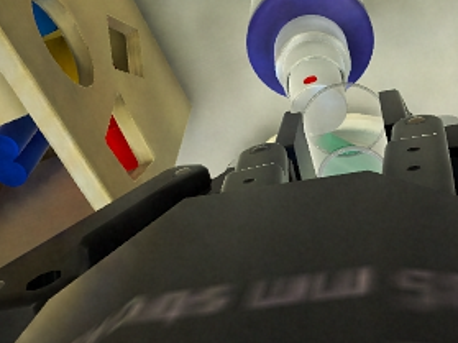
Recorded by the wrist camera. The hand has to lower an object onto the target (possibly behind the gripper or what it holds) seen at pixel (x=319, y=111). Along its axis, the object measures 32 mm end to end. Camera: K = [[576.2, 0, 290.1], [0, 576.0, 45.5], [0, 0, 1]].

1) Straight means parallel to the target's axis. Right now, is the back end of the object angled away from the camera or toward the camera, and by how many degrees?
Toward the camera, 2 degrees
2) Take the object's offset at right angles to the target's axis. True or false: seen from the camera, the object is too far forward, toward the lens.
False
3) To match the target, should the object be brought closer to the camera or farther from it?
Closer
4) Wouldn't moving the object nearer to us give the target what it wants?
Yes
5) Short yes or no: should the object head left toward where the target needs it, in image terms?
Yes
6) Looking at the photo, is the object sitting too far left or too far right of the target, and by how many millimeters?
Too far right, 7.3 mm
